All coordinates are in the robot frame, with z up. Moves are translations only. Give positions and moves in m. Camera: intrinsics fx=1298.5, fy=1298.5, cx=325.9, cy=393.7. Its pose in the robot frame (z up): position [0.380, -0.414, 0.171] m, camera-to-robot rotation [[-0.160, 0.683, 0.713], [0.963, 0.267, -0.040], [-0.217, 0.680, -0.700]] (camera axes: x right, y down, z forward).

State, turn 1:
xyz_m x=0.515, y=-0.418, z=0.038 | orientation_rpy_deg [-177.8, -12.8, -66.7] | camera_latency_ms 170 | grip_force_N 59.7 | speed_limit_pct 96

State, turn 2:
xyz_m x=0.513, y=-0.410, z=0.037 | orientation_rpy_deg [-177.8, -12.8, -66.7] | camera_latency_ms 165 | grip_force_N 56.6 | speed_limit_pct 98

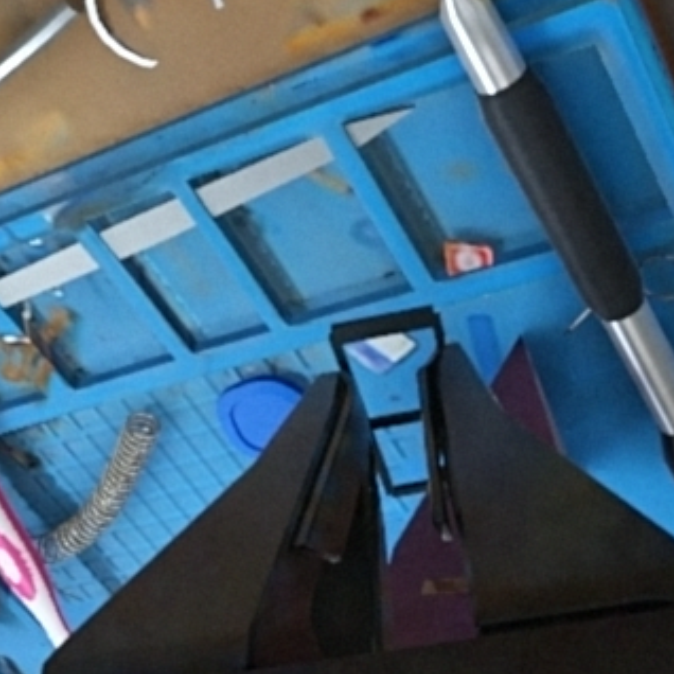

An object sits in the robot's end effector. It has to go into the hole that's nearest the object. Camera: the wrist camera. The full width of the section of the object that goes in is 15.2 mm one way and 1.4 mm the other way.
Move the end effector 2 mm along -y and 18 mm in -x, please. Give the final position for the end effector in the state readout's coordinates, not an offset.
x=0.495, y=-0.412, z=0.037
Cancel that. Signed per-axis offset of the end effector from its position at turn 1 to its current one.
x=-0.002, y=0.008, z=-0.001
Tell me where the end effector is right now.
x=0.513, y=-0.410, z=0.037
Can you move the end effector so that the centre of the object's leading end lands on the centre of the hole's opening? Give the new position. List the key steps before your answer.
Now at x=0.513, y=-0.410, z=0.037
Move by x=0.025, y=0.012, z=-0.004
x: 0.513 + 0.025 = 0.538
y: -0.410 + 0.012 = -0.398
z: 0.037 - 0.004 = 0.033
So: x=0.538, y=-0.398, z=0.033
